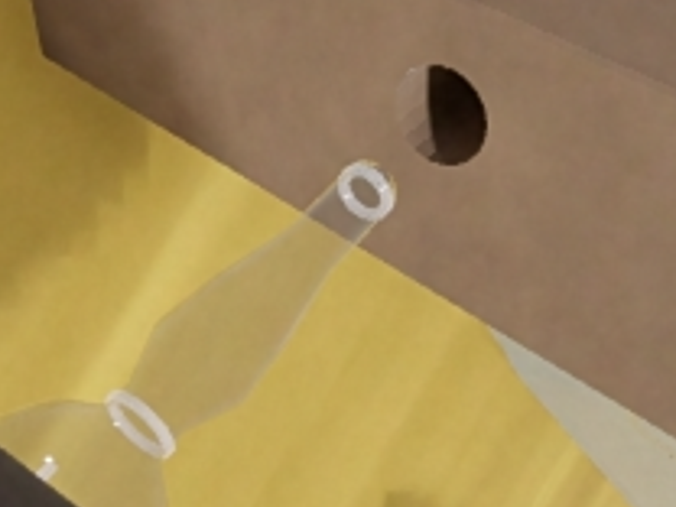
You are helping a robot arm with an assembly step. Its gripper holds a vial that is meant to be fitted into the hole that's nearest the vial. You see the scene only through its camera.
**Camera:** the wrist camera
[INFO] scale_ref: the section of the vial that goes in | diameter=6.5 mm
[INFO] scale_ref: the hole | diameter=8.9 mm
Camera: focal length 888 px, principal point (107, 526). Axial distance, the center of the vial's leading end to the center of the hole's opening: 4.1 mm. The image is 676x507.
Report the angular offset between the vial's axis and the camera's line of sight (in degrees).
50 degrees
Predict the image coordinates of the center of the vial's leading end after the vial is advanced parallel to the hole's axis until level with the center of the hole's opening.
(416, 144)
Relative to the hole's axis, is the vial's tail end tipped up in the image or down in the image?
down
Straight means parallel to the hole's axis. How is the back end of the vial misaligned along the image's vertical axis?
Tilted down
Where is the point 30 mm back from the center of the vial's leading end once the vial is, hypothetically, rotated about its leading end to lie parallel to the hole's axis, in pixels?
(139, 386)
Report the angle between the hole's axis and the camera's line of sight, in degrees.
46 degrees
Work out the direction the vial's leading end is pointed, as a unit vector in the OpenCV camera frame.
[0.67, -0.71, 0.22]
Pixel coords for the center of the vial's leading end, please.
(386, 170)
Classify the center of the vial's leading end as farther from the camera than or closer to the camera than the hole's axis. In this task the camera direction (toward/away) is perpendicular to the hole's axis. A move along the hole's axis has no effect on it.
farther
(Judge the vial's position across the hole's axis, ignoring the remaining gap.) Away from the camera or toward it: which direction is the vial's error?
Away from the camera.
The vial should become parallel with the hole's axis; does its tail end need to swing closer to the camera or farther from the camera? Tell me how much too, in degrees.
closer, 1 degree
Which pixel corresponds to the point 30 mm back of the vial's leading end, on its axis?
(156, 407)
